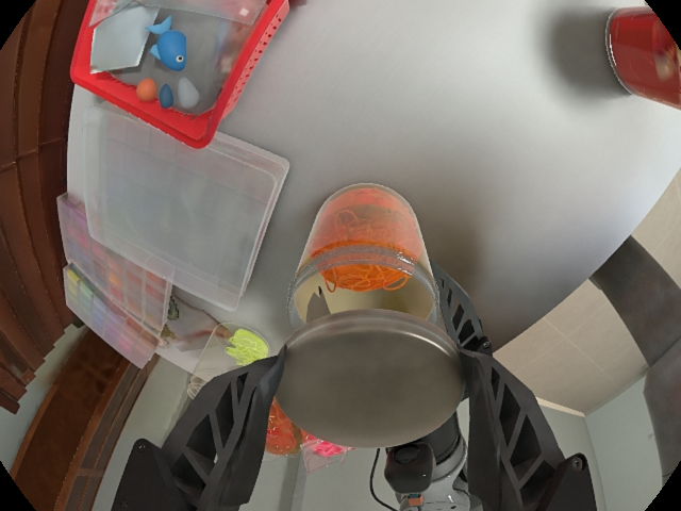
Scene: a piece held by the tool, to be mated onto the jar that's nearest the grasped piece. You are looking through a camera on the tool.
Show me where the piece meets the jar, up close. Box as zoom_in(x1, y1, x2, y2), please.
zoom_in(160, 130, 490, 460)
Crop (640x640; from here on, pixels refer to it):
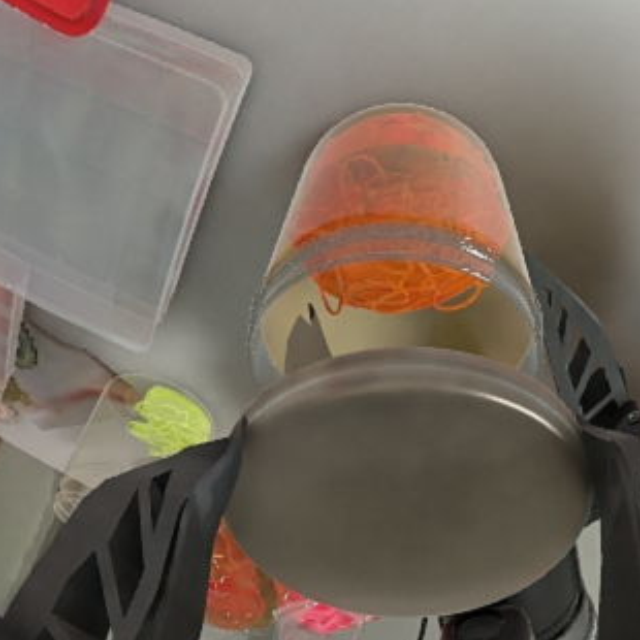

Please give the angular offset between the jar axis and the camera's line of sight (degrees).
50°

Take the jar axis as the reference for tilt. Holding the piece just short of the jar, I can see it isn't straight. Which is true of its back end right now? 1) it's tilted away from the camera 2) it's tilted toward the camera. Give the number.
2

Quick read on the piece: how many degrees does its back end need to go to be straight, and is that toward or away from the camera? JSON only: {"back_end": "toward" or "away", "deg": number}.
{"back_end": "away", "deg": 15}

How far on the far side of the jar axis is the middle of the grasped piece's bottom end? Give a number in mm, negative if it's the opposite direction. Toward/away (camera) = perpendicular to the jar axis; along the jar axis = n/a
0.8

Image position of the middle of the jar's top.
(393, 376)

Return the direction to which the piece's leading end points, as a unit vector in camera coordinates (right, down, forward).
[0.10, -0.35, 0.93]

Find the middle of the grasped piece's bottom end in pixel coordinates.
(405, 498)

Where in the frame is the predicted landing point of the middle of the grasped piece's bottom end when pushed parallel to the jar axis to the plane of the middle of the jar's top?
(409, 378)

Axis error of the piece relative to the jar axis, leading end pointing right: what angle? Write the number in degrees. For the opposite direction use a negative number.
0

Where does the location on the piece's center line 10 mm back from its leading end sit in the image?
(404, 531)
